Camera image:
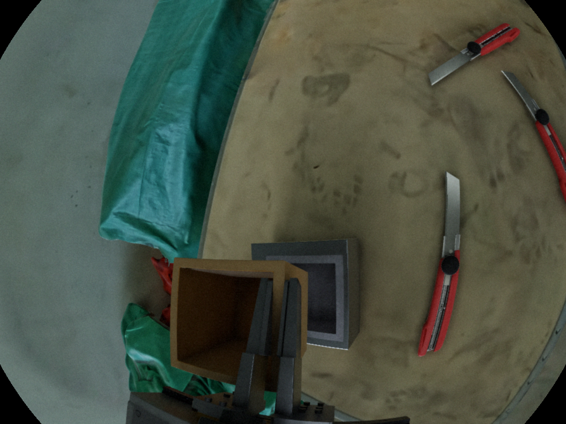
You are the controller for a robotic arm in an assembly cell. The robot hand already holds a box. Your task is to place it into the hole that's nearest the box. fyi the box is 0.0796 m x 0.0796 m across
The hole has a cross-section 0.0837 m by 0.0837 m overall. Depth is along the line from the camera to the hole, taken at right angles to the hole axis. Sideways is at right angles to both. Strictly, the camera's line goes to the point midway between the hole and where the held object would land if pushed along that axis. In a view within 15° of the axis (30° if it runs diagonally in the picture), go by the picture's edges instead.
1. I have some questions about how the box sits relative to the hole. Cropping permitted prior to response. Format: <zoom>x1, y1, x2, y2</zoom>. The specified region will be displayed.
<zoom>150, 180, 380, 410</zoom>
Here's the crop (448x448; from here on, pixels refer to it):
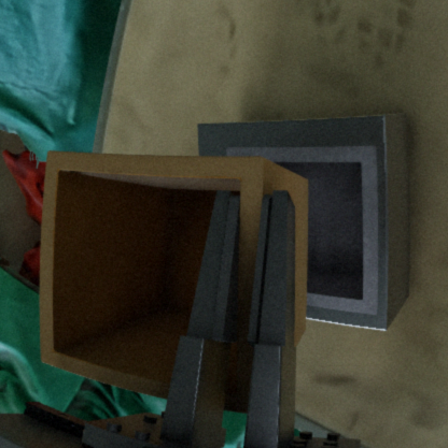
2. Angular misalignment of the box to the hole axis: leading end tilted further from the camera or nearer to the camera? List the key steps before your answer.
If it were straight, the box would be seen about 41° from end-on
It's seen about 18° from end-on
Its tail end leans 41 - 18 = 23° nearer to the camera, so its leading end points further from the camera
Final answer: further
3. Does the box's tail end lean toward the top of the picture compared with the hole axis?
yes
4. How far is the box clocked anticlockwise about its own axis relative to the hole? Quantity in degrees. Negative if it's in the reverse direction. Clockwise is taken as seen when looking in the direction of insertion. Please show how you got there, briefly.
Across its leading end, its midline runs from [229, 325] to [233, 179]
Matched to the hole, that would run from [228, 324] to [235, 179]
So it's rolled about 1° anticlockwise
Final answer: 1
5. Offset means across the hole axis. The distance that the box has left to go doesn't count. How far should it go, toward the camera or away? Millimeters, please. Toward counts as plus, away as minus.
+10.2 mm
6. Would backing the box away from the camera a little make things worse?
Yes
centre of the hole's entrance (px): [297, 229]
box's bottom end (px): [231, 253]
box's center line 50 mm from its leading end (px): [194, 263]
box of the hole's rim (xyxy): [238, 161, 362, 300]
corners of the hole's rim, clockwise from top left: [238, 161], [361, 162], [362, 300], [244, 281]
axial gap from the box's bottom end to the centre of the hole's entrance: 52.6 mm
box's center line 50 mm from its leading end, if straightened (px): [162, 281]
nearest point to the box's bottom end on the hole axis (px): [248, 253]
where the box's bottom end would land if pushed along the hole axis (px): [282, 230]
